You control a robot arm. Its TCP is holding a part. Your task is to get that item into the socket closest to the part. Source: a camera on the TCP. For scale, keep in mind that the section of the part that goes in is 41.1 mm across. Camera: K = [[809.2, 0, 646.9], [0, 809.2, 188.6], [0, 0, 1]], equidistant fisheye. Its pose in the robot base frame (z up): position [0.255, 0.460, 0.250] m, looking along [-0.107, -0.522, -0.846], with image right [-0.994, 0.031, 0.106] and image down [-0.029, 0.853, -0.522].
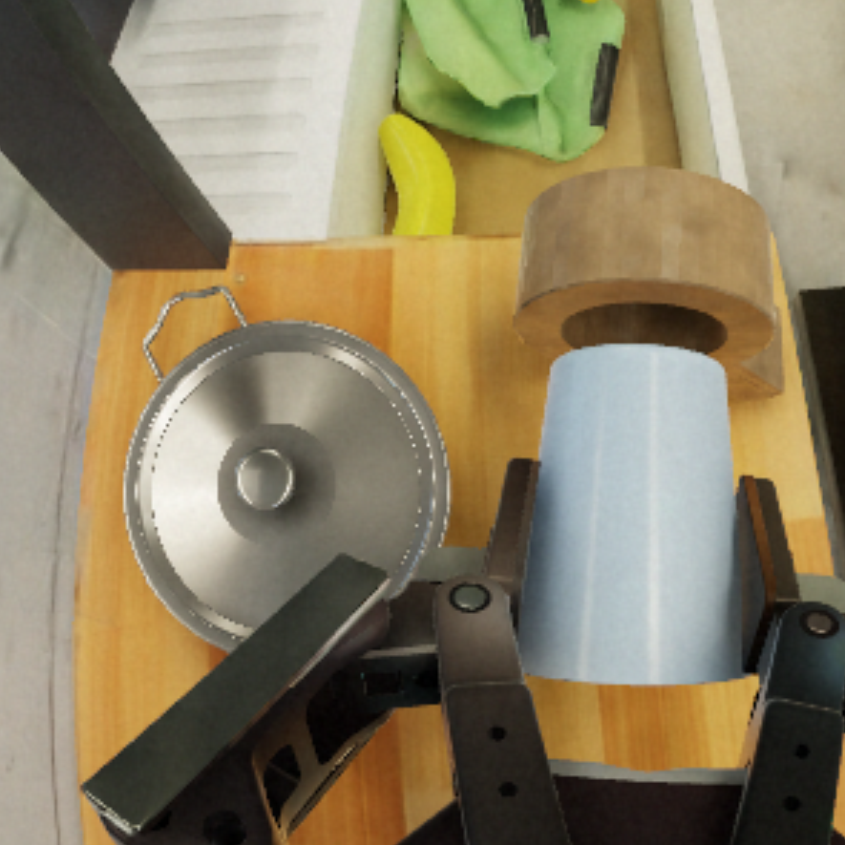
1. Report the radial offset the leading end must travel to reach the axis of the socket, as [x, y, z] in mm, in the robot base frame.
[-3.5, 0.2, -26.7]

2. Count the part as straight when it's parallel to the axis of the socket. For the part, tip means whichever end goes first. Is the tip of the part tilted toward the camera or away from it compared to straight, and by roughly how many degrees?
Toward the camera, 3°

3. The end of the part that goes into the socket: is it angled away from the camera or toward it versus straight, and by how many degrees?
Toward the camera, 3°

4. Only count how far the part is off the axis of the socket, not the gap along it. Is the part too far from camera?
No

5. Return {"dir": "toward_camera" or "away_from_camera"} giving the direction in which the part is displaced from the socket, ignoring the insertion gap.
{"dir": "toward_camera"}

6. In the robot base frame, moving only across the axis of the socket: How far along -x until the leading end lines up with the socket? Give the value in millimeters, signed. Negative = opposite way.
3.5

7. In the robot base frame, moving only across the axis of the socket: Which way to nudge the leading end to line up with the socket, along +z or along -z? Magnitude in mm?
26.7 mm -z

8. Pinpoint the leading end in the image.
[638, 368]

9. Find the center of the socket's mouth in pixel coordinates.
[643, 336]

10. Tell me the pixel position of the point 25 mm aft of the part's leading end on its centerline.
[634, 481]

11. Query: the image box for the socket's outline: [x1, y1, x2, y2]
[559, 302, 728, 363]

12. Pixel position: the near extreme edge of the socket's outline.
[645, 302]

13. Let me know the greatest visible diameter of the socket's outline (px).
169

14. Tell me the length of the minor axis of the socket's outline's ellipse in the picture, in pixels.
61

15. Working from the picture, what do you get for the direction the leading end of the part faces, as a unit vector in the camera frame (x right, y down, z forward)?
[0.02, -0.87, 0.49]

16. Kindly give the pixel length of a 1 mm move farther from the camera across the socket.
1.4

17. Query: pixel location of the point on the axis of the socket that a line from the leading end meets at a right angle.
[641, 403]

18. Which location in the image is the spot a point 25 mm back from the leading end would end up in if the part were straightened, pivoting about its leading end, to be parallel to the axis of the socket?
[634, 480]

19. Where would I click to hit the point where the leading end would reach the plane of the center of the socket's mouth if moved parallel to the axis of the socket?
[640, 292]
